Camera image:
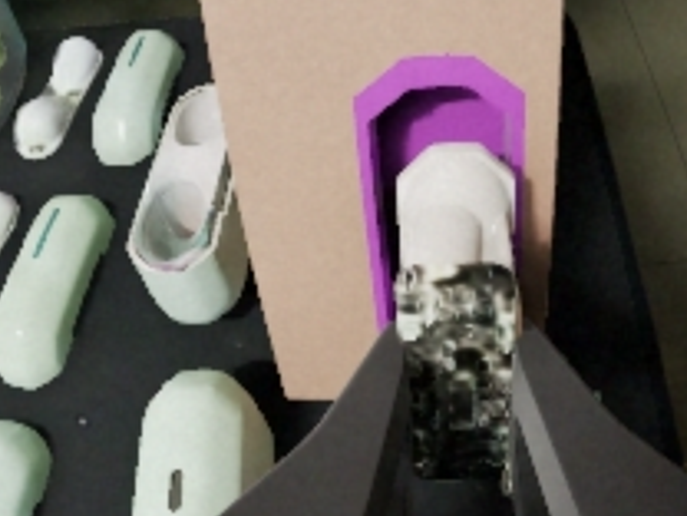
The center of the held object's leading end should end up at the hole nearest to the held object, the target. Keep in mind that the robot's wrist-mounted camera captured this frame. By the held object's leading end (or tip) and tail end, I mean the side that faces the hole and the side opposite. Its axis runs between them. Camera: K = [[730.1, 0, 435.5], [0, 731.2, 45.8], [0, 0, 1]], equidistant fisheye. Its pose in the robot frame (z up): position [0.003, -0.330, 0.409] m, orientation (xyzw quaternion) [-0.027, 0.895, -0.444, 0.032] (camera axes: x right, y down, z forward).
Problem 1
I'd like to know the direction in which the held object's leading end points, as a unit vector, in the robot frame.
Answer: [0.08, -0.95, -0.30]
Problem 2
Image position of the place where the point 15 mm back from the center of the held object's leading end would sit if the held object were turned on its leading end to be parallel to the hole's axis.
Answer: (461, 359)
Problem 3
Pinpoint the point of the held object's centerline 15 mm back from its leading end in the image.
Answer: (460, 354)
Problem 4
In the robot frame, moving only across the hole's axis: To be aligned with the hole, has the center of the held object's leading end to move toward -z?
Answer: no
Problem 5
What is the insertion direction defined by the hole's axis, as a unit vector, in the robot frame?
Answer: [0.10, -0.97, -0.23]
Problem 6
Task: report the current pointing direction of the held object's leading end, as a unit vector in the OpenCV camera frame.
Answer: [0.00, -0.34, 0.94]
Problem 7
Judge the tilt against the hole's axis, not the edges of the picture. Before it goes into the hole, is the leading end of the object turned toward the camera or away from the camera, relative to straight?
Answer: away
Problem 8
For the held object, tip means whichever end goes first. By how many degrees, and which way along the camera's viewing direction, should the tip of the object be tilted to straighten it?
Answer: 4.3° toward the camera
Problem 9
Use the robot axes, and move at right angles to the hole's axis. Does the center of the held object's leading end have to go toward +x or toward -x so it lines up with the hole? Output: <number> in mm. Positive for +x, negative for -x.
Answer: 2
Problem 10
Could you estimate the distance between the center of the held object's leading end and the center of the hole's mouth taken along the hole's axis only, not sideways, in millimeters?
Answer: 9
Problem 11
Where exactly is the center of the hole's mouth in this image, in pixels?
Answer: (444, 245)
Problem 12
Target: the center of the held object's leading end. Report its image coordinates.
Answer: (457, 292)
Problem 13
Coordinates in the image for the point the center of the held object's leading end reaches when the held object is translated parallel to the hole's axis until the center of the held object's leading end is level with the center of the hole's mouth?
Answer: (455, 258)
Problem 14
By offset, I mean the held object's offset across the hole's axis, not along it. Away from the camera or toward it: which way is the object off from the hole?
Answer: away
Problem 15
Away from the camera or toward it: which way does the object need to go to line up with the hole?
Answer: toward
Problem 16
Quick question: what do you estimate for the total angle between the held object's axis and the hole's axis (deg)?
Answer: 4.3
